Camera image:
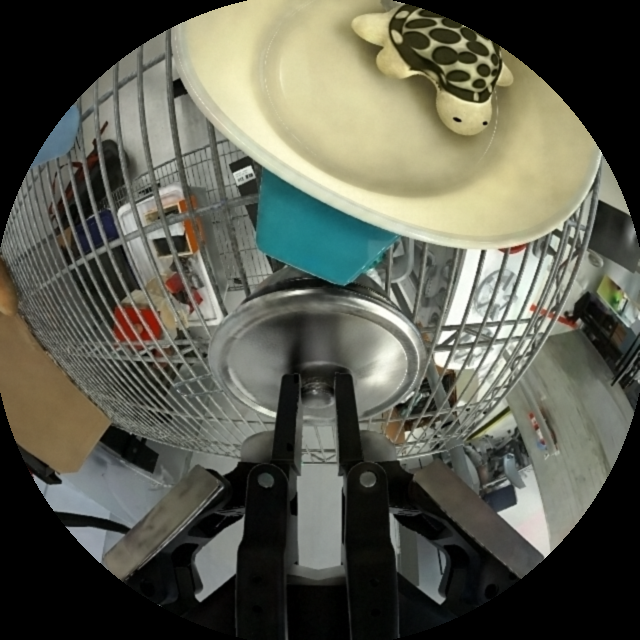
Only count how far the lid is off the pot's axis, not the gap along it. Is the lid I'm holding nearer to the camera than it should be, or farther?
It's nearer than it should be.
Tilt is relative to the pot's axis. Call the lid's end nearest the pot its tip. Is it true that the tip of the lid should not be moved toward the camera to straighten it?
Yes
